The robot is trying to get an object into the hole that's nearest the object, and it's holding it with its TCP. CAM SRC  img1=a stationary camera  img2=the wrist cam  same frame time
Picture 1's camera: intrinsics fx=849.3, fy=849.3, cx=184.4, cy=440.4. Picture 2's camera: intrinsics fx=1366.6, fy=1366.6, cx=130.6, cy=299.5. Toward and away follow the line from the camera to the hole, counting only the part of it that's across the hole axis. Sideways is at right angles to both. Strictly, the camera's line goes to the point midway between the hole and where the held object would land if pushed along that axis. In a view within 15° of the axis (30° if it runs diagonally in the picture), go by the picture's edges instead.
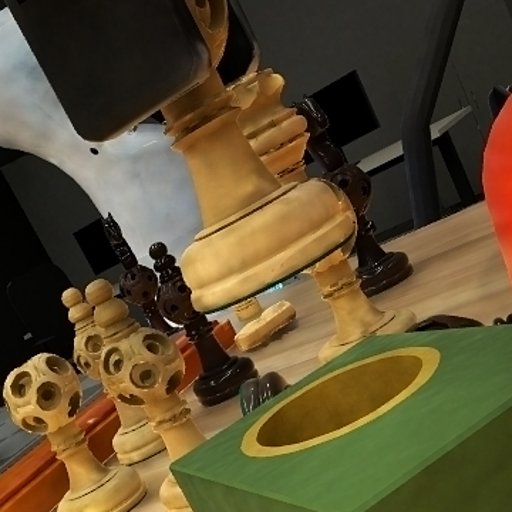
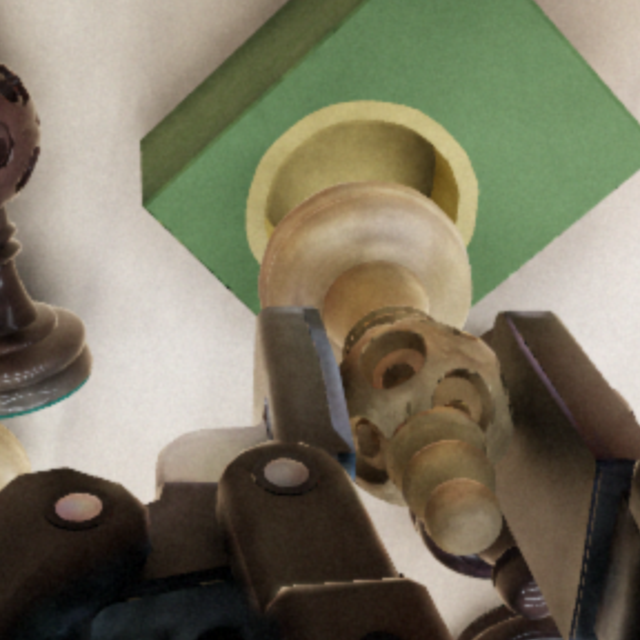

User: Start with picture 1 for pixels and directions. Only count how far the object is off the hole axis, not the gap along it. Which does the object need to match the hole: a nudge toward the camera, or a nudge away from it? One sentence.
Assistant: It needs a nudge toward the camera.
